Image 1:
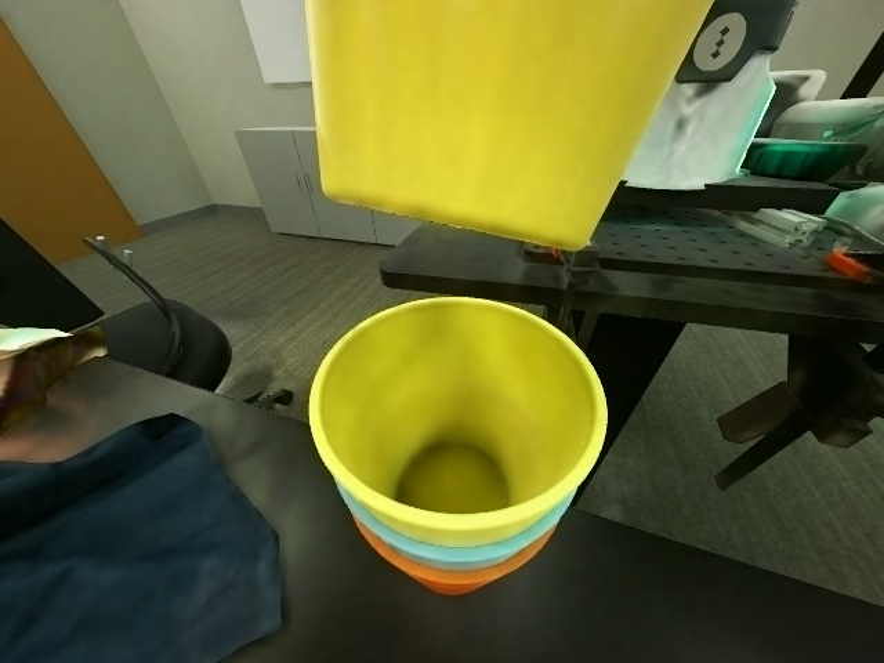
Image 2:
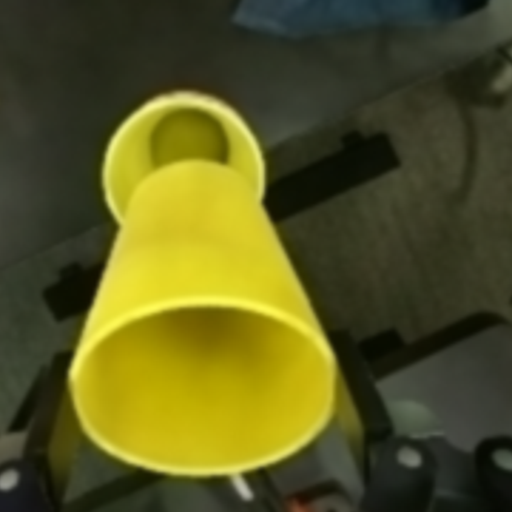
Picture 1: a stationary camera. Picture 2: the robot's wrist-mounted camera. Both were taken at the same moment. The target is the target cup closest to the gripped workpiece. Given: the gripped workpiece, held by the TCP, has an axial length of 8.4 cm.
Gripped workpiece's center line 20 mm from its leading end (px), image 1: (474, 123)
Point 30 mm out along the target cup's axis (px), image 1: (457, 271)
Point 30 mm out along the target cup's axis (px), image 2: (180, 195)
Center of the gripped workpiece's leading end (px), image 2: (194, 213)
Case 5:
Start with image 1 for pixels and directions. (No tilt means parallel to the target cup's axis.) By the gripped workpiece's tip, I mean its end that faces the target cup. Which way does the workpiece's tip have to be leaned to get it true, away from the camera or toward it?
Away
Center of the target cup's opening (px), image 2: (183, 179)
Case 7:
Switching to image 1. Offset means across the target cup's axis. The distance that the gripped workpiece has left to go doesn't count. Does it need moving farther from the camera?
No.
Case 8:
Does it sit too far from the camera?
Yes.
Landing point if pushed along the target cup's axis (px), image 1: (452, 349)
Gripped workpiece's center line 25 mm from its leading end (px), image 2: (196, 255)
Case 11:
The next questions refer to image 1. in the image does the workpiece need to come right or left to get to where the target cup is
right
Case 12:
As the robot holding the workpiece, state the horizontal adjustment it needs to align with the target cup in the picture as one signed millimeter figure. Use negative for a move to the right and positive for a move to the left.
-0.8 mm
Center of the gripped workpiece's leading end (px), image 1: (454, 226)
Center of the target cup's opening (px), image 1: (455, 368)
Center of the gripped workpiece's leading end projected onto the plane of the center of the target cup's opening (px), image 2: (195, 190)
